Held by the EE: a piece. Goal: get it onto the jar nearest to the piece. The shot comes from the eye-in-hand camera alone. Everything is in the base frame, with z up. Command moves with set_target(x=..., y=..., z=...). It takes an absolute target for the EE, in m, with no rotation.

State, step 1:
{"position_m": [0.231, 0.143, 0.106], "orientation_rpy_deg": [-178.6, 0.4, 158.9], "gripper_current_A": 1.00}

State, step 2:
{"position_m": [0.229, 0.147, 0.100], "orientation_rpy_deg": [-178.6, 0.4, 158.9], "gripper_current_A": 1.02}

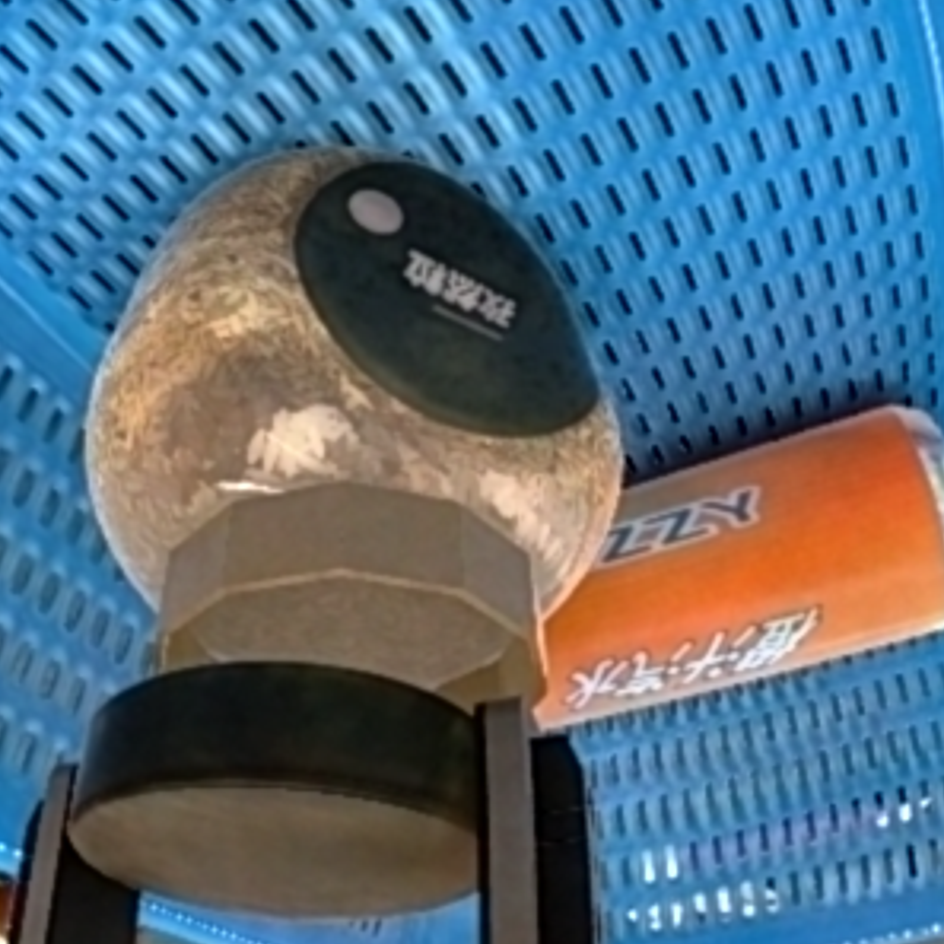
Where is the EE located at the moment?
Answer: [0.229, 0.147, 0.100]
